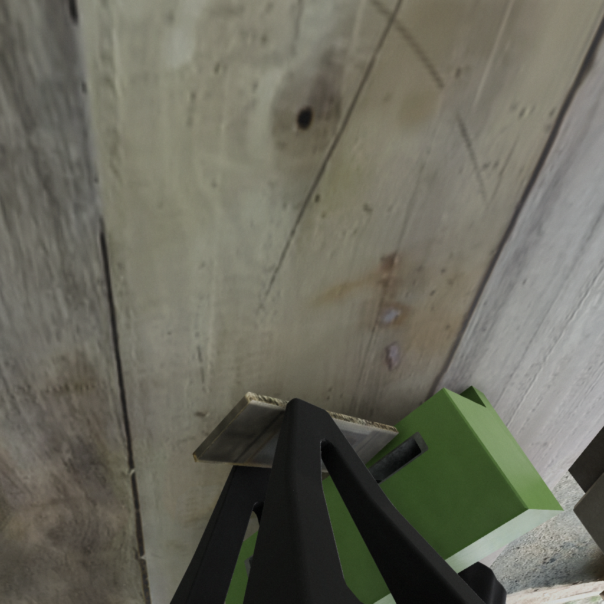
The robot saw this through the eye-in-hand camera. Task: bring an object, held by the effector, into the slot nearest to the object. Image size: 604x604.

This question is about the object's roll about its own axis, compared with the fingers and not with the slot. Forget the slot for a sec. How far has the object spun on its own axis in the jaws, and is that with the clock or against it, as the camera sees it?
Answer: 9.0 degrees against the clock
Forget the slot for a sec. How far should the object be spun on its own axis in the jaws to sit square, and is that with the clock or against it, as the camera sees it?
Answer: 9.0 degrees with the clock
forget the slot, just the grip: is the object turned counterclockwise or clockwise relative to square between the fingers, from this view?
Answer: counterclockwise
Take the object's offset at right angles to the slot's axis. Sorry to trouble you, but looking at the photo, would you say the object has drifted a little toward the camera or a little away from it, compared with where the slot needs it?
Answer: away
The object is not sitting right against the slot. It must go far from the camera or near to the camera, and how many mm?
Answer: Near to the camera, by 4.7 mm.
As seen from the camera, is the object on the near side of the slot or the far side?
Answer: far
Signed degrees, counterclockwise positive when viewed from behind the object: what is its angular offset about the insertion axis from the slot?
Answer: +5.5
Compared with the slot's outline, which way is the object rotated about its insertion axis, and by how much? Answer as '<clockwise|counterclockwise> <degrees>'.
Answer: counterclockwise 5.5
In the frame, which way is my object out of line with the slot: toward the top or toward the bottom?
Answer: top
